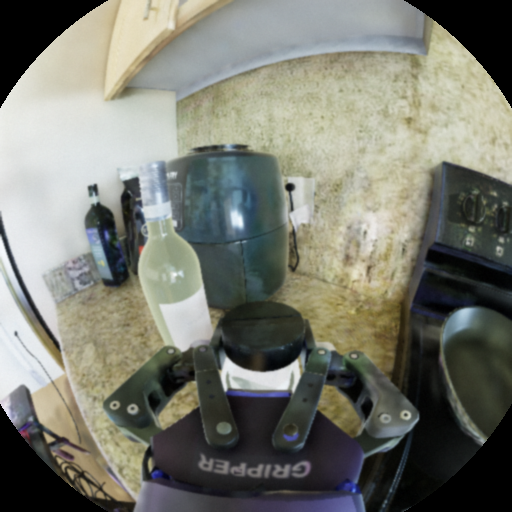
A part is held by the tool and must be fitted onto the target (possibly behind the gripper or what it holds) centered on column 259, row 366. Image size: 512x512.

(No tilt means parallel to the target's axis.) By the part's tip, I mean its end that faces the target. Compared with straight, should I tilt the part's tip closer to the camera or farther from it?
Farther from the camera.
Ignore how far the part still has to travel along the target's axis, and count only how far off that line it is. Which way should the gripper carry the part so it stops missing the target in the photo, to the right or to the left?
It should carry it to the left.
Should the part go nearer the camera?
Yes
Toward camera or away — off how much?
7 mm away from the camera.
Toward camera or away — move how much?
7 mm toward the camera.
